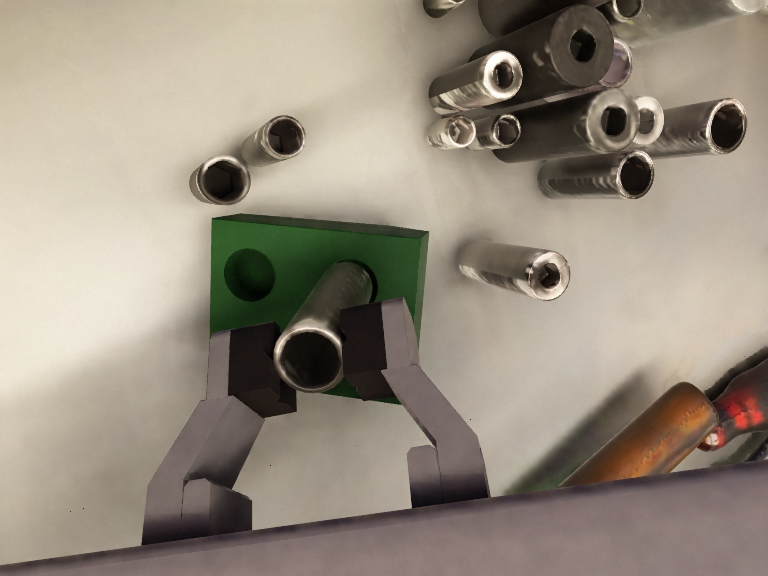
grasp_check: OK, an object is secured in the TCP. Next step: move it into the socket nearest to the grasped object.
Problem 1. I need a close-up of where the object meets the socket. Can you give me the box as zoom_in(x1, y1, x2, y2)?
zoom_in(260, 220, 430, 390)
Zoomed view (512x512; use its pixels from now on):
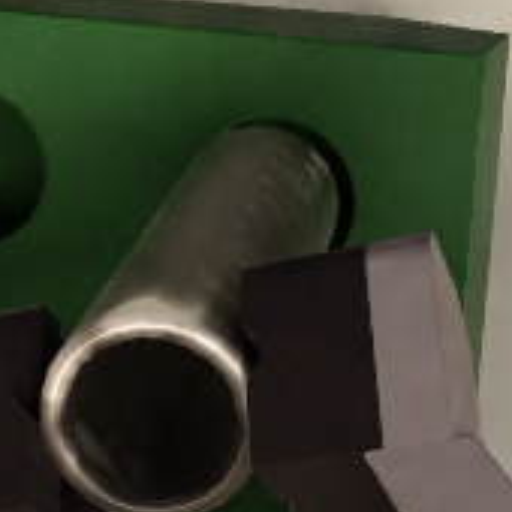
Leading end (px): (261, 201)
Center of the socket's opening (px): (272, 200)
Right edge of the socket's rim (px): (355, 203)
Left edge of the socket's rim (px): (191, 197)
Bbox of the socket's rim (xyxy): [191, 117, 355, 282]
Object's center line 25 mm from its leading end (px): (226, 270)
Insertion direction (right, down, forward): [0.18, -0.18, 0.97]
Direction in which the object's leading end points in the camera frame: [0.07, -0.26, 0.96]
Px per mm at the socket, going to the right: 8.7
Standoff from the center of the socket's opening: 10.2 mm
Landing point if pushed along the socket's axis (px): (283, 184)
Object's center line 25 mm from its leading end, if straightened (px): (195, 250)

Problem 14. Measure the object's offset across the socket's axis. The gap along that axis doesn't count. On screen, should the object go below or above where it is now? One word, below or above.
below

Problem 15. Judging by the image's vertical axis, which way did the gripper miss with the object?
Up

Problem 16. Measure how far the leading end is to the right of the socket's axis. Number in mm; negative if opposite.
1.2

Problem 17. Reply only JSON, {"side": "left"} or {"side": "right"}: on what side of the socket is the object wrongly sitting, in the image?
{"side": "right"}

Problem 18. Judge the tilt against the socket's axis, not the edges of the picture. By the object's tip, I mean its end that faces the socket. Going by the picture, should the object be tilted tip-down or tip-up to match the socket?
tip-down

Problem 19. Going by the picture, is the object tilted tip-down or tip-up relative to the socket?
tip-up

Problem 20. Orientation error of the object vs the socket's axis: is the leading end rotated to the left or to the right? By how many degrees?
Left, 7°
